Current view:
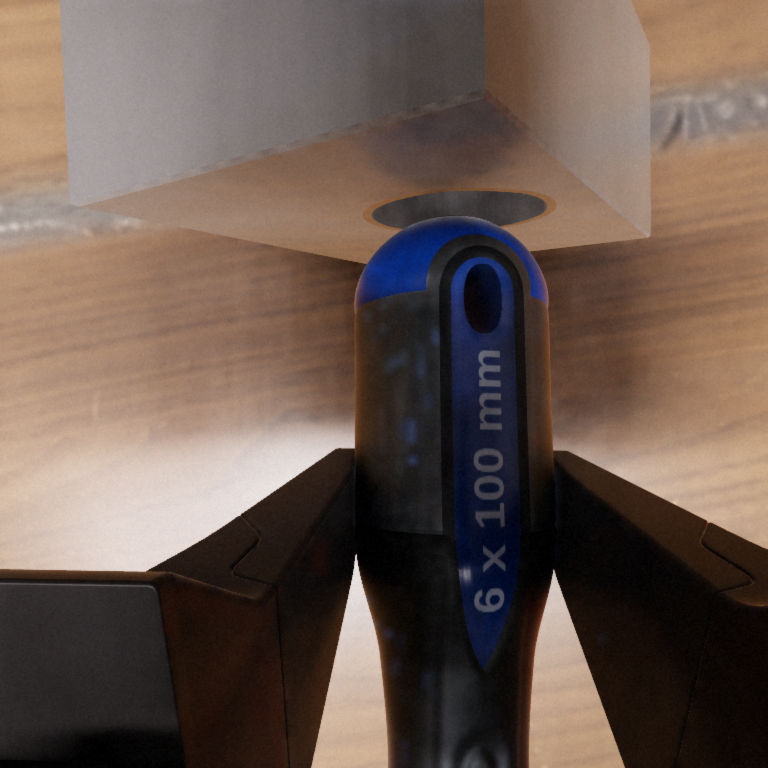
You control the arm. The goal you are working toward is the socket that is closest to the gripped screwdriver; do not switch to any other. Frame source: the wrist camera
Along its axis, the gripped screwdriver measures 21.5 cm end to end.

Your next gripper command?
Swing the gripped screwdriver's tail end 10° away from the camera, pivoting on its leading end. Shift the gripped screwdriver 1.8 mm right and 12.6 mm away from the camera. Then slide it straight in.
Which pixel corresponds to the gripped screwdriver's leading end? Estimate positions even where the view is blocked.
(448, 228)
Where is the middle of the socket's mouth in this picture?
(458, 213)
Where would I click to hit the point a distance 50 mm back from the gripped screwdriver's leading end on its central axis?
(453, 508)
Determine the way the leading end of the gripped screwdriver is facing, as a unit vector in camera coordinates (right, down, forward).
[0.00, -0.99, 0.13]
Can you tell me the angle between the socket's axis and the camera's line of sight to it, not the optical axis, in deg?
77°
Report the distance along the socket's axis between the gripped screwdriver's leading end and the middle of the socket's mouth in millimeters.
5.3 mm
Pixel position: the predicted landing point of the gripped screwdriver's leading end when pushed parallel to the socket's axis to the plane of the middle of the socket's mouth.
(448, 198)
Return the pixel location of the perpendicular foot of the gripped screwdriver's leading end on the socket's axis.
(458, 240)
